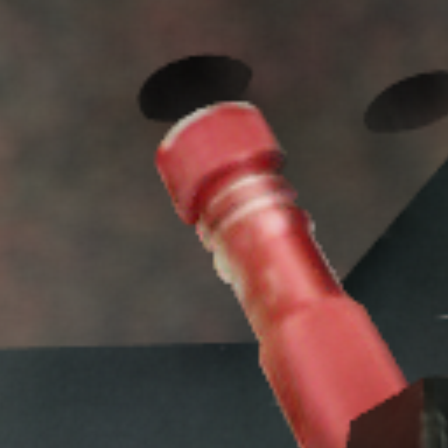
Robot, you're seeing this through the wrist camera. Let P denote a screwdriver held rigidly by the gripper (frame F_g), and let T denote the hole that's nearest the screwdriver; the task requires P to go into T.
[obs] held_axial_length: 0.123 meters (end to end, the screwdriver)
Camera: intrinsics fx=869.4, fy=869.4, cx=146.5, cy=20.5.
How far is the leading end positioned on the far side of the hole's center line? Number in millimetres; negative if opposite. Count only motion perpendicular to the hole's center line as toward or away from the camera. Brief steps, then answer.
Leading end at (203, 132), hole at (193, 89)
Gap along the axis ≈ 7.5 mm
Pushed straight in, it lands at (193, 88)
Its miss has a component of 1.1 px closer to the camera
Scale that way ≈ 4.3 px/mm
Offset = 1.1 / 4.3 = 0.3 mm
=> -0.3
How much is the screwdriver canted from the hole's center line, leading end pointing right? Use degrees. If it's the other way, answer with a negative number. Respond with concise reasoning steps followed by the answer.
Leading end at (203, 132)
30 mm back along its center line: (309, 333)
If it were straight, that would be at (250, 350)
The difference has a component of 61.4 px right
At about 8.92 px/mm, that's 61.4 / 8.92 = 6.9 mm
Its back end leans asin(6.9 / 30) = 13° that way, so its leading end points left
=> -13
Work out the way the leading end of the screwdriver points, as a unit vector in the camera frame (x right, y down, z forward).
[-0.36, -0.67, 0.65]
